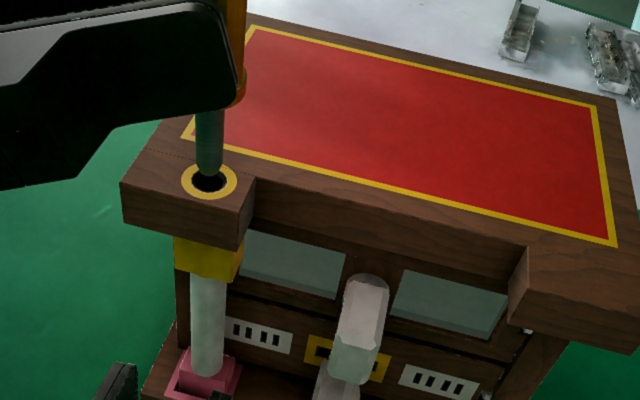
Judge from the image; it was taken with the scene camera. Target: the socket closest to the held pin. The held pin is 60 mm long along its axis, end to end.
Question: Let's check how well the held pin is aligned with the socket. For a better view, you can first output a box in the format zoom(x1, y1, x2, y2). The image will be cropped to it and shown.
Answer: zoom(70, 80, 260, 270)
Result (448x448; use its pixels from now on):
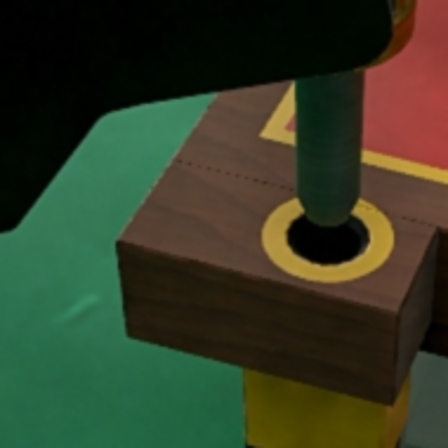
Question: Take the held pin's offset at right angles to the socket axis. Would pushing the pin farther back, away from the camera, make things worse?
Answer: No
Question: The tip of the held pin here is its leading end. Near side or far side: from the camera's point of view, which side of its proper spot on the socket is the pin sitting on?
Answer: Near side
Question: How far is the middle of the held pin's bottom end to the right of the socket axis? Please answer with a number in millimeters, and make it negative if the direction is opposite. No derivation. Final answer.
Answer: 0
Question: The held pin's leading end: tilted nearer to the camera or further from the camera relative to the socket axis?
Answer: further
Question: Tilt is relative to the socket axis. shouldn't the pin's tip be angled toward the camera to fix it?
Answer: yes
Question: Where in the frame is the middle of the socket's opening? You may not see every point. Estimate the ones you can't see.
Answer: (328, 236)
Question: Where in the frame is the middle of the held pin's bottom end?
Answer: (328, 212)
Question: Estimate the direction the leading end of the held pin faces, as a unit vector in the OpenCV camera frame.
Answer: [-0.14, 0.64, 0.76]
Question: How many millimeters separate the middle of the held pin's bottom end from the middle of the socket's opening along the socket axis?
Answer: 7 mm
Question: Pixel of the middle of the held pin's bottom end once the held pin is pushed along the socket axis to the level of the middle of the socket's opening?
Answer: (327, 262)
